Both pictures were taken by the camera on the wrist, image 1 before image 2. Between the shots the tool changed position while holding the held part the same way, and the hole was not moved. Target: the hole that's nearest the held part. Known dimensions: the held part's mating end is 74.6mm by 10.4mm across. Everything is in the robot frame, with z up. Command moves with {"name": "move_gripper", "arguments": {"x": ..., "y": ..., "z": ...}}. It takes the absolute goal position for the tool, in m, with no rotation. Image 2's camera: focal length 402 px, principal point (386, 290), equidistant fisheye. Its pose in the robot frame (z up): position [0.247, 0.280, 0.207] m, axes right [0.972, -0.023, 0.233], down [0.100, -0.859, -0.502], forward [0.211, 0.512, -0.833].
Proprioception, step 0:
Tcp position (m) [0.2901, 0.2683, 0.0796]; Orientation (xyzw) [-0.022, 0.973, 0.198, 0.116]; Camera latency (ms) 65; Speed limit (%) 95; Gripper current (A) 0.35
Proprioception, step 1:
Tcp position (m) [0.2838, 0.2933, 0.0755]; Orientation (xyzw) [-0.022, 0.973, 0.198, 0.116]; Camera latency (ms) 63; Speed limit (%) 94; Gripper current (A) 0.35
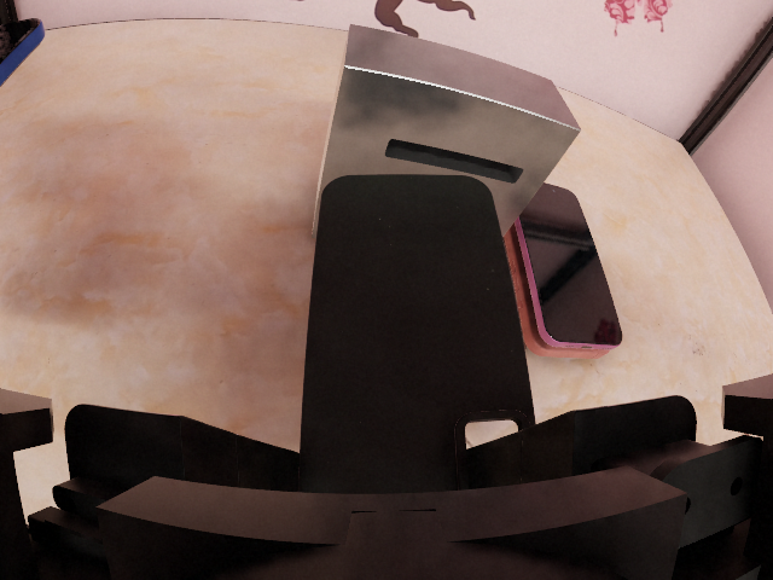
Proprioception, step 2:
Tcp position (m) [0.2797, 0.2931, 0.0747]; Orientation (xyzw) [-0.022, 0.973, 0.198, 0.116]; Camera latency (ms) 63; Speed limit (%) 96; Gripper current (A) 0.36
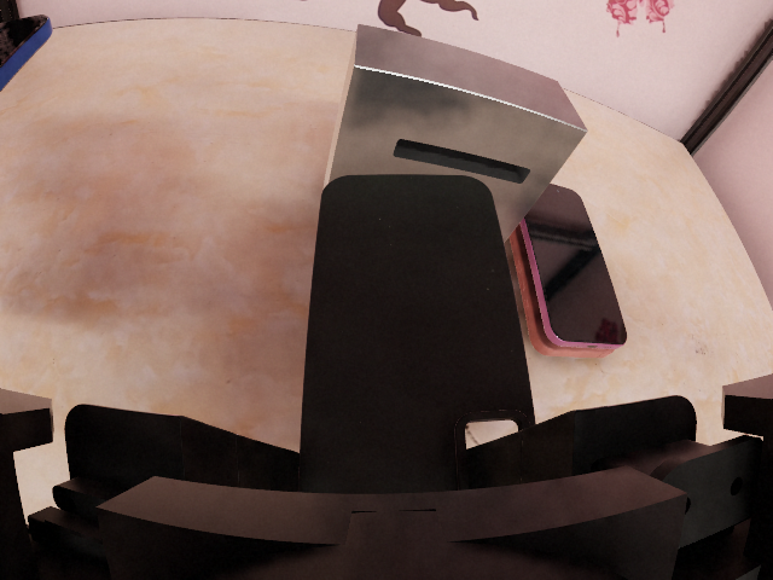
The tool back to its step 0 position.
{"name": "move_gripper", "arguments": {"x": 0.2901, "y": 0.2683, "z": 0.0796}}
